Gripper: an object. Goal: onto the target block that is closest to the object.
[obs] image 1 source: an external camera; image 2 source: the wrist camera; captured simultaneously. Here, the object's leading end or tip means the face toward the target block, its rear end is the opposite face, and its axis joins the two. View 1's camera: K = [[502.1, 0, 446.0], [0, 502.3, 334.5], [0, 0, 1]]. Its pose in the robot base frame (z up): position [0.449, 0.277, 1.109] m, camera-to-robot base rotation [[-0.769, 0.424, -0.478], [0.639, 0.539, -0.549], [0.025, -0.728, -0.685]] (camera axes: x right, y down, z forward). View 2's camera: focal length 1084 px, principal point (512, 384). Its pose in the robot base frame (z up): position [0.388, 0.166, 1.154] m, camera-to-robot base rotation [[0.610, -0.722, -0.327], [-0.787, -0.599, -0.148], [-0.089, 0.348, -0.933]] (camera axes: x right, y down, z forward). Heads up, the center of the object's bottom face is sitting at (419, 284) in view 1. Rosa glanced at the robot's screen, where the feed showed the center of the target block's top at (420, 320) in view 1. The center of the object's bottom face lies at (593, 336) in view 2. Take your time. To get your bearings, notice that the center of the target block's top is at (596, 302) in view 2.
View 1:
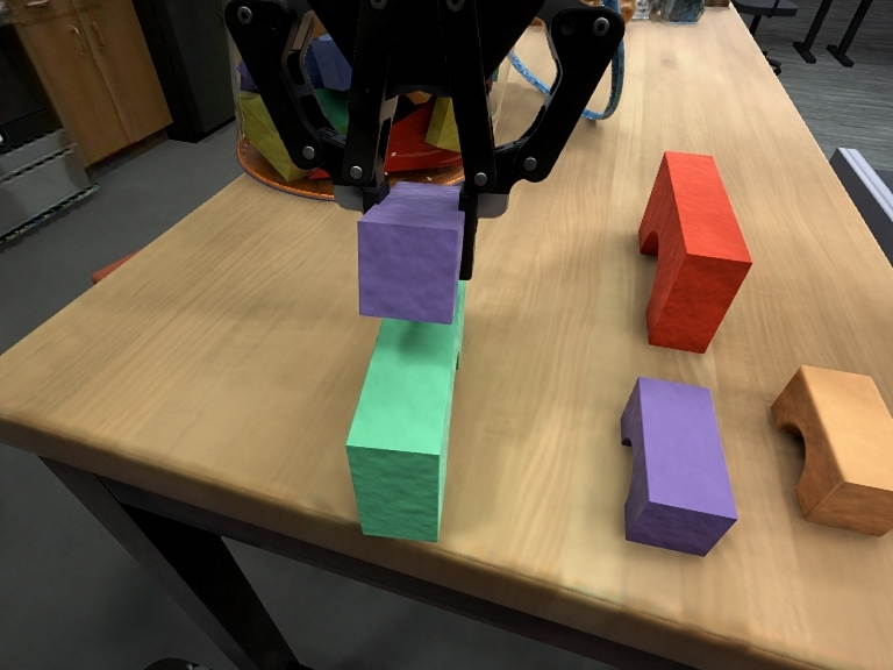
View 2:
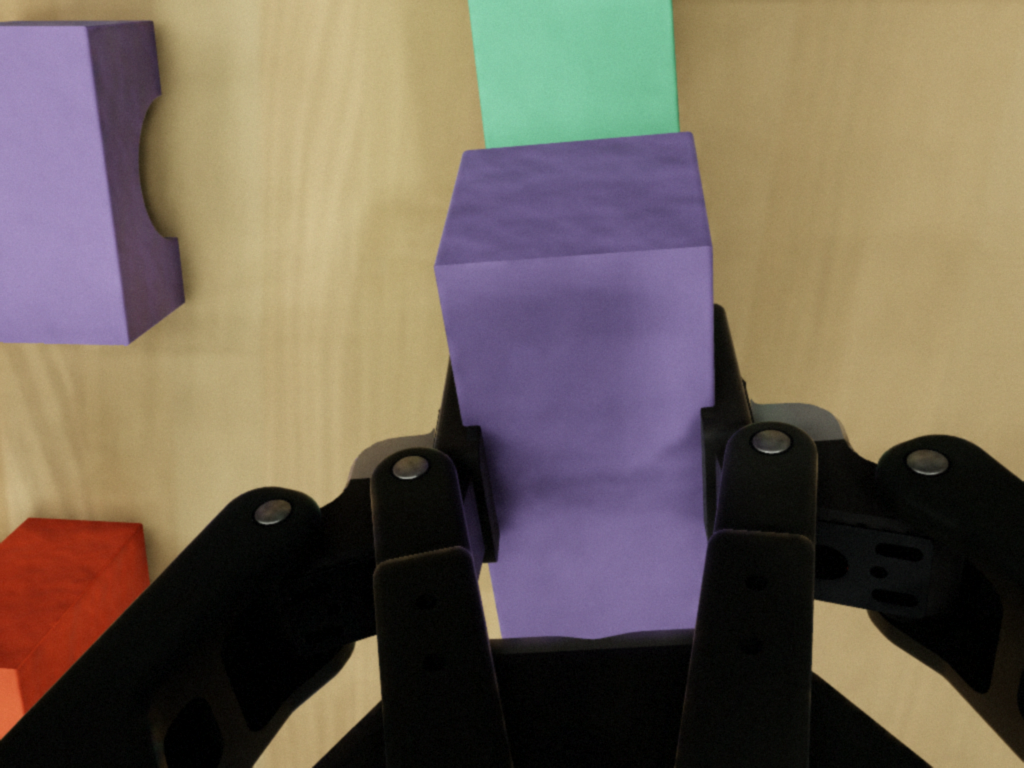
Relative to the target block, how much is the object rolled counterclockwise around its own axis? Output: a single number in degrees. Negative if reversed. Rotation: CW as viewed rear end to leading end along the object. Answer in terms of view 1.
-1
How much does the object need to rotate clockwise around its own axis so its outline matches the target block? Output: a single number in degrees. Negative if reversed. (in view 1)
-1
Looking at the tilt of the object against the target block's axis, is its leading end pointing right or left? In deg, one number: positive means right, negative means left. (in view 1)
-3
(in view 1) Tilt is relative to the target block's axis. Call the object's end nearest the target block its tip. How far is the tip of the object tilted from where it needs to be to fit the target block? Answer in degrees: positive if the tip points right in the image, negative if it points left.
-3°
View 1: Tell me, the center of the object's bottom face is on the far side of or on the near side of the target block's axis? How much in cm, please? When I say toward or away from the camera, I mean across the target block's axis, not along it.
0.01 cm to the far side
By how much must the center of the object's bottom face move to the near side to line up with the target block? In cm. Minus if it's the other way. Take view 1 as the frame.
0.01
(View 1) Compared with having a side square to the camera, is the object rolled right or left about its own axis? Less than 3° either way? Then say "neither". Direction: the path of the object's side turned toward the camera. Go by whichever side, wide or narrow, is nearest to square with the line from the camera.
Left
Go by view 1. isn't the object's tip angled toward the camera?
yes
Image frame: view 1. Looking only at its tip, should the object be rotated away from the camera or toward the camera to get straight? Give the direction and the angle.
Away from the camera, 15°
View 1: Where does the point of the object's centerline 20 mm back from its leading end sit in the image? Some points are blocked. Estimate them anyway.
(421, 241)
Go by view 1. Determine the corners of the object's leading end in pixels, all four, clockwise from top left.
(396, 254), (466, 261), (452, 325), (358, 315)
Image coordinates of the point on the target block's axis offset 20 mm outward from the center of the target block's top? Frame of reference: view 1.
(419, 287)
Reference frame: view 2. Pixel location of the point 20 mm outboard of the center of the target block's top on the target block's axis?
(594, 333)
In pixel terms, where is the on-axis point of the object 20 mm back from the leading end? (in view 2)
(592, 403)
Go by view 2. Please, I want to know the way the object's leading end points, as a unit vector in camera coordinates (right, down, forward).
[0.07, -0.58, 0.81]
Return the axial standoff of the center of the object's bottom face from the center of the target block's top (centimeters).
2.16
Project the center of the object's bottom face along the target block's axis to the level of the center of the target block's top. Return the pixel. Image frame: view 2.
(595, 302)
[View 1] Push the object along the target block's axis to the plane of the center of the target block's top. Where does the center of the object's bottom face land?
(420, 320)
